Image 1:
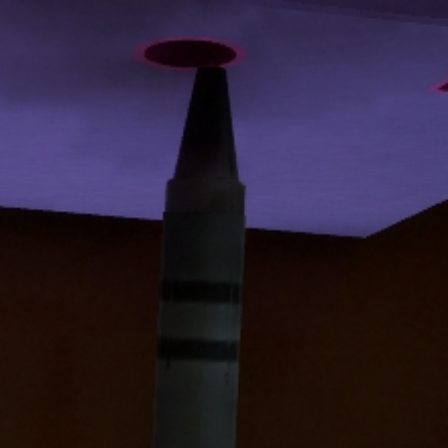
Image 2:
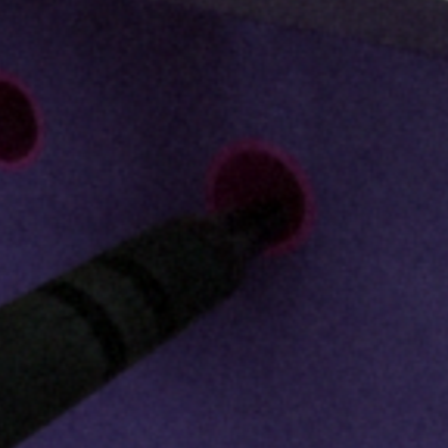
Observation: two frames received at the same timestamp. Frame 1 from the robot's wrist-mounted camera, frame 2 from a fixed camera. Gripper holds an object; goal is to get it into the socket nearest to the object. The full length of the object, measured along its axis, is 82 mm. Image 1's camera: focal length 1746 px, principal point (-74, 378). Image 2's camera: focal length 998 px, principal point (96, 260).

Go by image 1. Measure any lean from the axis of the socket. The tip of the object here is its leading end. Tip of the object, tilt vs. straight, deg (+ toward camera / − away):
5.0°
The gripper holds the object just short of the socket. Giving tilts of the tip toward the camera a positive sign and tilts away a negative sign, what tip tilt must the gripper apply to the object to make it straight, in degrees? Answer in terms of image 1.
-5.0°
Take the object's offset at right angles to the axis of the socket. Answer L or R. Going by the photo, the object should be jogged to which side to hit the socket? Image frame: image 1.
L
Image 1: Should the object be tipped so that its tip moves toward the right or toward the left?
Its tip should move toward the left.
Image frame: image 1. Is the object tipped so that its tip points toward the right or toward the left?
Its tip points toward the right.
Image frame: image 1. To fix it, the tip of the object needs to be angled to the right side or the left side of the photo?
It needs to be angled to the left side.
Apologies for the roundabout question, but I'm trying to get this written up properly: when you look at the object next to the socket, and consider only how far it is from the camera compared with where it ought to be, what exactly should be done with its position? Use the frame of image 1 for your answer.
Move it closer to the camera
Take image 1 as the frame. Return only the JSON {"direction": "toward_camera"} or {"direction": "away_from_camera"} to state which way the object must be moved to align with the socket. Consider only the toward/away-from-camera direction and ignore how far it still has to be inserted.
{"direction": "toward_camera"}
